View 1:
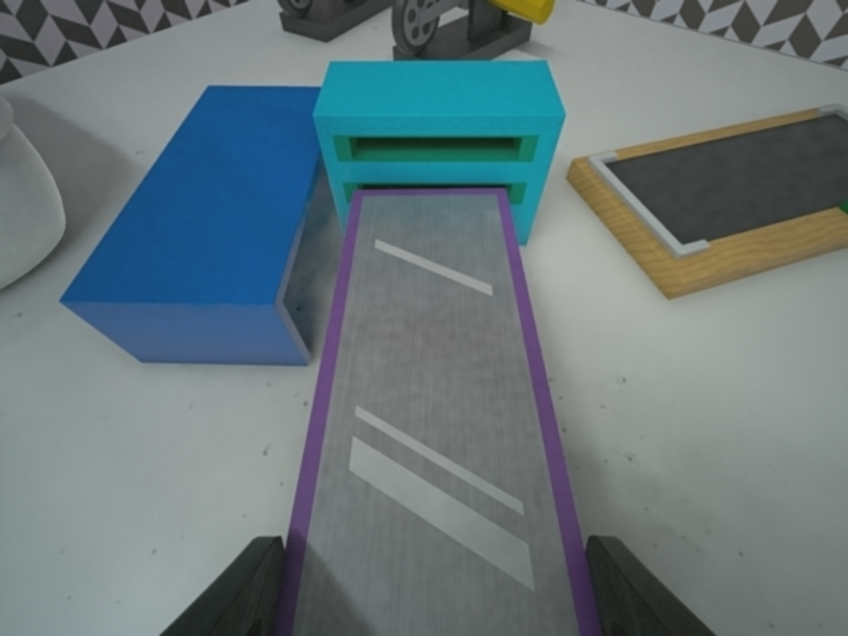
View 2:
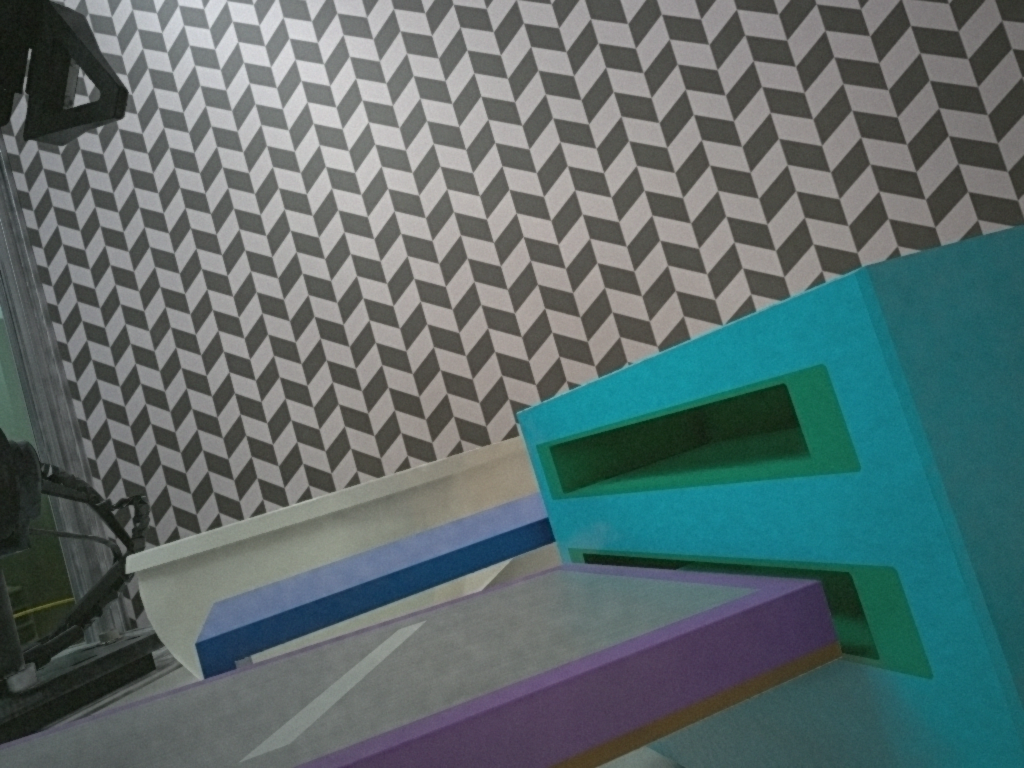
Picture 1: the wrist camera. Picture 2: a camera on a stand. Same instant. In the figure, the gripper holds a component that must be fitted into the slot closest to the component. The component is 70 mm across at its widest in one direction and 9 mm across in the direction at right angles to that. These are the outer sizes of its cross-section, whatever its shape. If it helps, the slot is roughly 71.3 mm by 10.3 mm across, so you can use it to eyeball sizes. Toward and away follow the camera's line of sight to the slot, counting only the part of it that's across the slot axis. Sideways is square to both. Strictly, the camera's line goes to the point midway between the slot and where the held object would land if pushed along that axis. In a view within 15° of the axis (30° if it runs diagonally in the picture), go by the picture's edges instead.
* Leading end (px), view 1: [429, 197]
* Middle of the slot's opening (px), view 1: [434, 193]
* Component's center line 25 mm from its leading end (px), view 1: [429, 232]
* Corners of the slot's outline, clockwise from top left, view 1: [357, 184], [512, 184], [508, 202], [360, 202]
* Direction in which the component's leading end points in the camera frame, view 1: [0.00, -0.80, 0.60]
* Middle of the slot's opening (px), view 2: [688, 591]
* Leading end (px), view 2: [669, 596]
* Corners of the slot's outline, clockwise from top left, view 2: [582, 553], [850, 572], [880, 660], [597, 602]
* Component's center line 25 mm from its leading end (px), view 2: [529, 647]
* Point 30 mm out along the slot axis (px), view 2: [520, 665]
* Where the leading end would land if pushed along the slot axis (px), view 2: [680, 591]
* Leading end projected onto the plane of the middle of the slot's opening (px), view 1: [429, 193]

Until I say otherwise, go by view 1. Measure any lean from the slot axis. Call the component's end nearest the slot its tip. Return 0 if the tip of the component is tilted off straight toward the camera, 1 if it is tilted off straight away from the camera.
1

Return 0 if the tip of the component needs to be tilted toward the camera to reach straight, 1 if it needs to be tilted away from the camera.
0

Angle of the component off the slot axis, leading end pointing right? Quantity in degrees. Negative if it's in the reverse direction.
-0.7

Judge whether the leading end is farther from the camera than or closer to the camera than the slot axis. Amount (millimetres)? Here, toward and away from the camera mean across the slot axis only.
0.1 mm farther

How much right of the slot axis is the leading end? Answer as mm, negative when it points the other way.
-2.3

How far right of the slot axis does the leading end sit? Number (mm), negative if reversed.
-2.3
